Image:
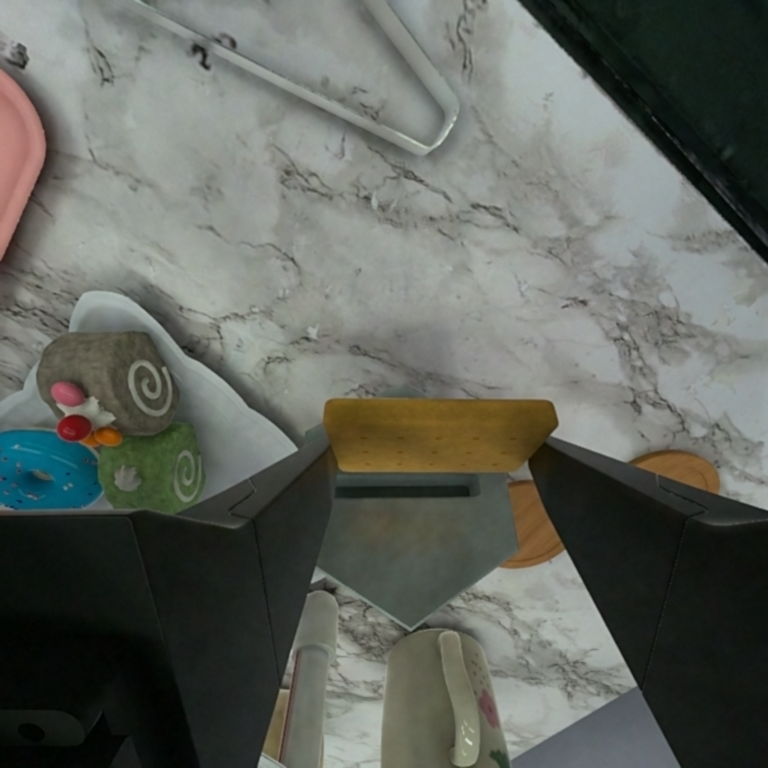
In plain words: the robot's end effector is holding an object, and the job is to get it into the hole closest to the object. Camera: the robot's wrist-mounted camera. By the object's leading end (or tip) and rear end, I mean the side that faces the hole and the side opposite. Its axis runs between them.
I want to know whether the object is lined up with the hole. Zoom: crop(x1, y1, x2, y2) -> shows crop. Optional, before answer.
crop(260, 360, 600, 700)
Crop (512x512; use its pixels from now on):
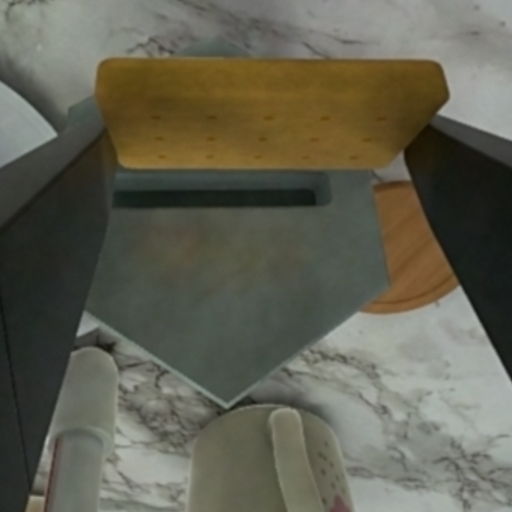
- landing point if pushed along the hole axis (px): (239, 188)
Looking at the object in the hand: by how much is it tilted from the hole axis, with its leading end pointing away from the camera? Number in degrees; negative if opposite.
-1
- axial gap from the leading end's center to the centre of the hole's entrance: 27.4 mm
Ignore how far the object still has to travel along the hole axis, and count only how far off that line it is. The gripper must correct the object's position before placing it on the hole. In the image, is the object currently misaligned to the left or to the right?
To the right
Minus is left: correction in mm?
-5.3 mm
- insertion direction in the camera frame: [-0.02, 0.51, 0.86]
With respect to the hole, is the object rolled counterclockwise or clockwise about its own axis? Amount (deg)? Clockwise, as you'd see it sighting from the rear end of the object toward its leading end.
1° clockwise
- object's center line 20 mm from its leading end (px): (265, 116)
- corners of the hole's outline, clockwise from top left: (103, 173), (328, 171), (333, 206), (101, 209)
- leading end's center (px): (252, 154)
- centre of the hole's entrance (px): (217, 189)
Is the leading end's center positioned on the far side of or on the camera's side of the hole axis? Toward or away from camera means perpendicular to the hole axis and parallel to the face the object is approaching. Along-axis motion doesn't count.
far side
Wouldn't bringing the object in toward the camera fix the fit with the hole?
Yes
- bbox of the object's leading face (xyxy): [121, 137, 385, 171]
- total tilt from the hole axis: 1°
